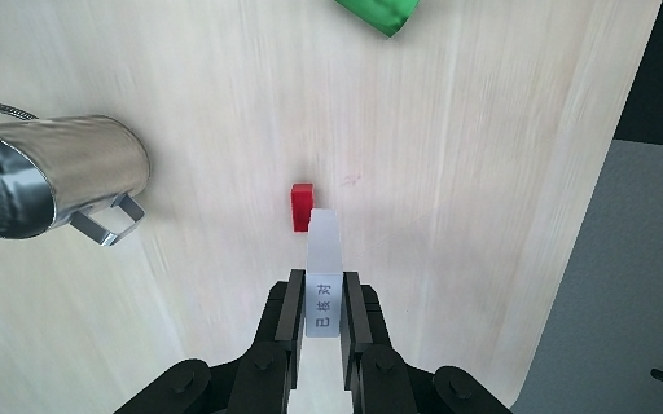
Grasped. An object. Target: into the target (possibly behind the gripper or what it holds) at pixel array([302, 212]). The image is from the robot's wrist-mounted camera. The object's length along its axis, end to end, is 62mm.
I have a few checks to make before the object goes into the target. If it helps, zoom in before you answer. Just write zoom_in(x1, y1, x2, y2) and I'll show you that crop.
zoom_in(180, 160, 380, 360)
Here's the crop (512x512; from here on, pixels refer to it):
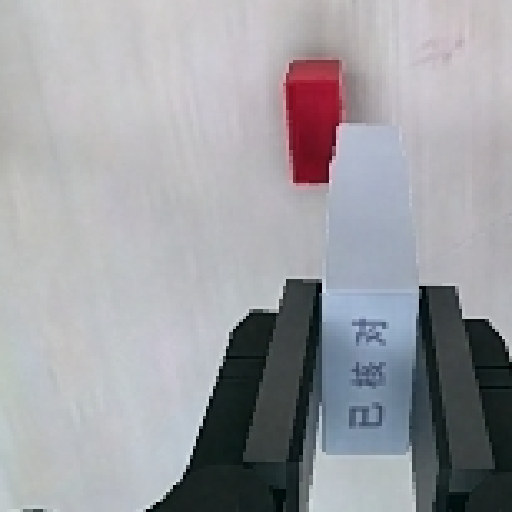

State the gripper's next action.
Twist the object 3 deg counterclockwise, as seen from its rear end. Move the object 15.6 mm left and 9.6 mm away from the camera. Then guide it straight in.

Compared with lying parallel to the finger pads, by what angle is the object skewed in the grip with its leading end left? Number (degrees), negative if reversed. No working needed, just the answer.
1

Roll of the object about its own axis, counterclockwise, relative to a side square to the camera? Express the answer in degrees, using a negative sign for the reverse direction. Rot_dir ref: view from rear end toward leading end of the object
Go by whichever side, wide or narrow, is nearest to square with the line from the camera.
-2
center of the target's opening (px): x=315, y=133
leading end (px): x=367, y=189
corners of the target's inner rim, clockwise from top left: x=286, y=83, x=336, y=81, x=342, y=181, x=295, y=182
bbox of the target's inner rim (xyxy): [286, 81, 342, 182]
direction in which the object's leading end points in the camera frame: [-0.03, -0.39, 0.92]

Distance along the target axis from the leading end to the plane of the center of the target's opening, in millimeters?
Unclear at this size: probably 42 to 64 mm. A closer look would help.
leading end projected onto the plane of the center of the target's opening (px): x=365, y=109
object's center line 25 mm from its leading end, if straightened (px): x=368, y=246
